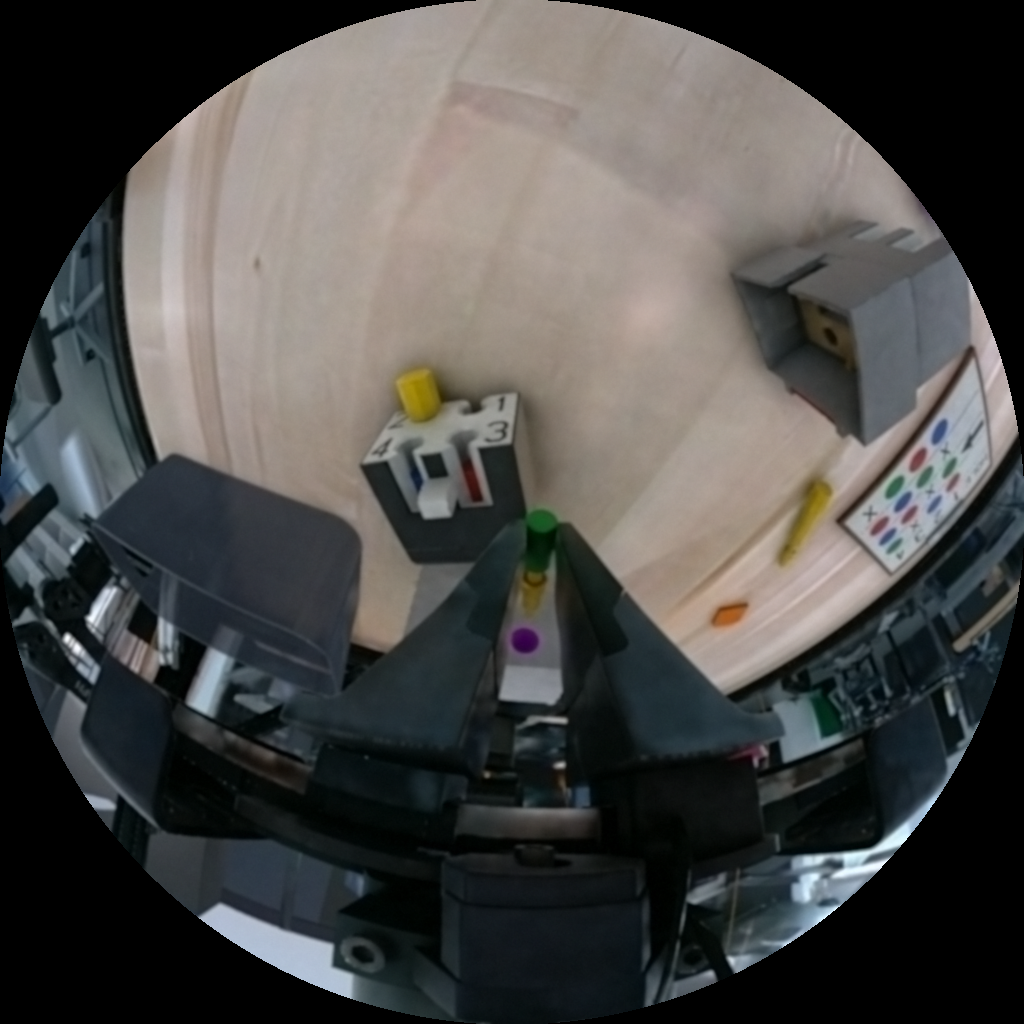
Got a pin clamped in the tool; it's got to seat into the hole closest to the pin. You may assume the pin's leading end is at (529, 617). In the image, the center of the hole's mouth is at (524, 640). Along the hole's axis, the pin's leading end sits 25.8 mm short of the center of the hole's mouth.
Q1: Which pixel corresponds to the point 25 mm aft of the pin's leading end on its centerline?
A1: (533, 582)

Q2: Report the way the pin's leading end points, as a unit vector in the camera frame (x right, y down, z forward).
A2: [-0.03, 0.73, 0.68]

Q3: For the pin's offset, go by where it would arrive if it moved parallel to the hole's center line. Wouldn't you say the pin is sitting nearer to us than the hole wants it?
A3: Yes

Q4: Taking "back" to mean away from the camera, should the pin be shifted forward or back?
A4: back

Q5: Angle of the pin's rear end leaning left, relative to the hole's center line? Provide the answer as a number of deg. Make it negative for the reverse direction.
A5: 4

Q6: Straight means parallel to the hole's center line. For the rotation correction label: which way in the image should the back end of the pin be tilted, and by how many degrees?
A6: Right, 4°

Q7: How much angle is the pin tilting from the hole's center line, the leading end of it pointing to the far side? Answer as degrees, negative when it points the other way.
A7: 0
